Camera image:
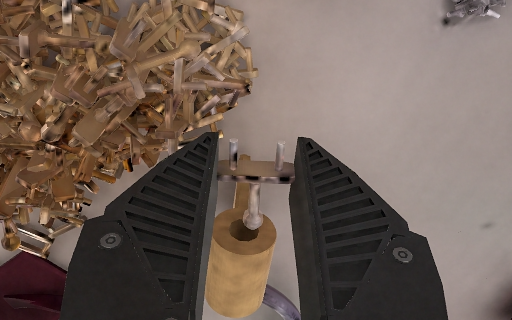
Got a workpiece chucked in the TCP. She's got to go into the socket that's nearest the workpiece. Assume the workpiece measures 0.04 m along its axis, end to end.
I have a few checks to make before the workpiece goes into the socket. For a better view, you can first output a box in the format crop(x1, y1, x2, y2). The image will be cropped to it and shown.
crop(190, 140, 310, 260)
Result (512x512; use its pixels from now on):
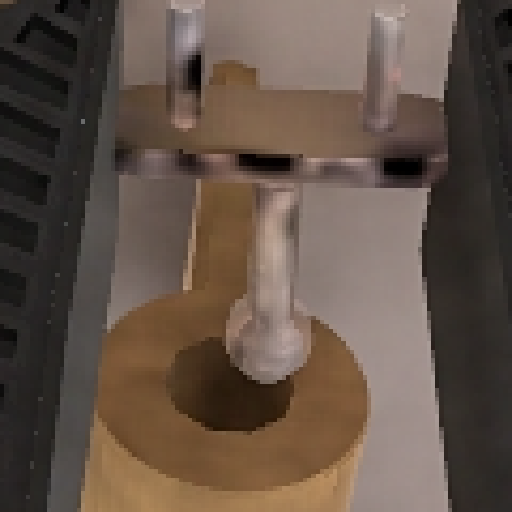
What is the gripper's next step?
Tilt the workpiece's tail end 4° right and 4° away from the camera, pivoting on its leading end. Move the workpiece 3.0 mm left. Then push it straight in.
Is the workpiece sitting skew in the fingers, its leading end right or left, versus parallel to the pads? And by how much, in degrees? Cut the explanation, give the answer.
Right, 1°
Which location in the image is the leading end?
[267, 366]
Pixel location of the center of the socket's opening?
[229, 383]
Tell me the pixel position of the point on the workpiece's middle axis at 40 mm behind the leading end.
[287, 3]
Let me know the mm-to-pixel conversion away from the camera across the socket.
8.1
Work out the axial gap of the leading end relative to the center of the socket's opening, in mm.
2.3 mm
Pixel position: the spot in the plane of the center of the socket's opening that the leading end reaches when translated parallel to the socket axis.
[264, 384]
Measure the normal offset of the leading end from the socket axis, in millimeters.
3.1 mm
